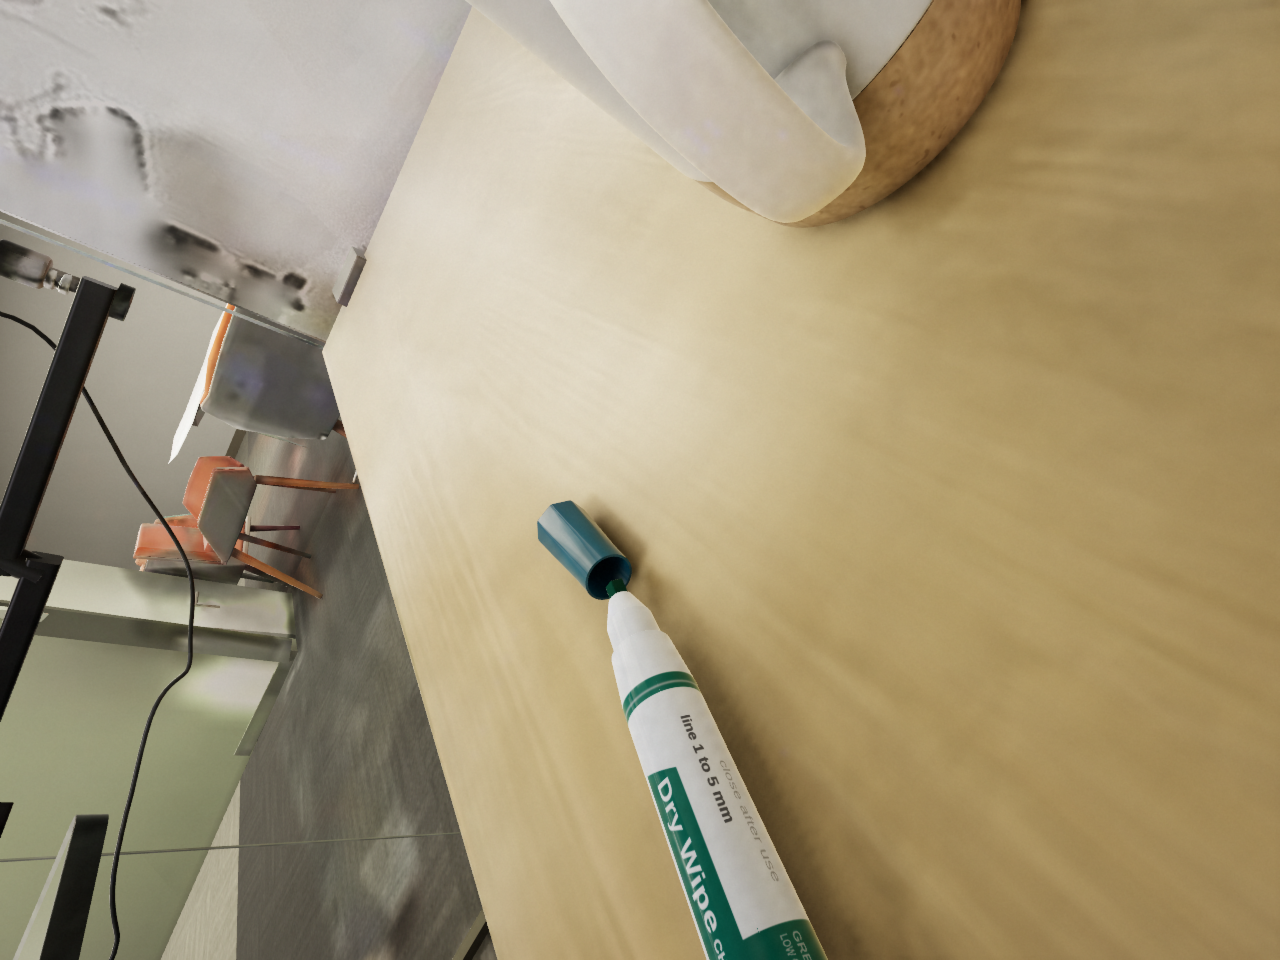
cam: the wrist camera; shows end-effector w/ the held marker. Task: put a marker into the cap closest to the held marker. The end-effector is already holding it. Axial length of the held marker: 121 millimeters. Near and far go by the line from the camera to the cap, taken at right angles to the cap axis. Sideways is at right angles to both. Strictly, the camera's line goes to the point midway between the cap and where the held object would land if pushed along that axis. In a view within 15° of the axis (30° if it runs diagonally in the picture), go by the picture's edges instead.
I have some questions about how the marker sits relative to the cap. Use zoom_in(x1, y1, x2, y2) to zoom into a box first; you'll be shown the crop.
zoom_in(550, 520, 690, 660)
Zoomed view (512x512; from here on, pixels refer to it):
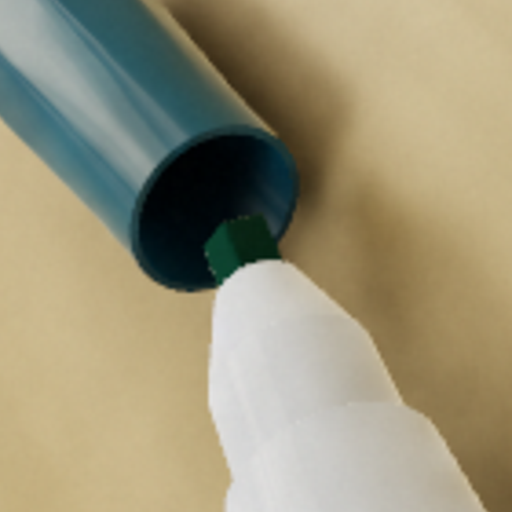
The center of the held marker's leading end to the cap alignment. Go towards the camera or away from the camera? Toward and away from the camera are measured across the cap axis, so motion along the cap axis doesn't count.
away
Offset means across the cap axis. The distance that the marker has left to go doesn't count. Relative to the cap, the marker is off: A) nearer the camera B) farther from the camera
A
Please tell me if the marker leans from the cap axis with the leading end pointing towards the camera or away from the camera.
towards
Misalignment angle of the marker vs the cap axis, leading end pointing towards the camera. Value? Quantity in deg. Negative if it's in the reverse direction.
5.5
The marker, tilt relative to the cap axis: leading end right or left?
right
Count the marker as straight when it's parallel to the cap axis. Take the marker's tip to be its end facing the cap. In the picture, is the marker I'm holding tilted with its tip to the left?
No
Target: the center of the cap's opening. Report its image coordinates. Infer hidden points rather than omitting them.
(216, 209)
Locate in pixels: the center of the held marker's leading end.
(238, 220)
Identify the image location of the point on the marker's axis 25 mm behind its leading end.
(346, 485)
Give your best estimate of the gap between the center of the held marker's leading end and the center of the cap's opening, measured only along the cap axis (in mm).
5 mm
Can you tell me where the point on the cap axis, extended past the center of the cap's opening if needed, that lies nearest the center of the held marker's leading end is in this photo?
(247, 244)
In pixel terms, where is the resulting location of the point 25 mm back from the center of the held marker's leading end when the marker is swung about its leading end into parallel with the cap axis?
(409, 407)
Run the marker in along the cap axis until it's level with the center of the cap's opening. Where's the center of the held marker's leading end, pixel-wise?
(206, 185)
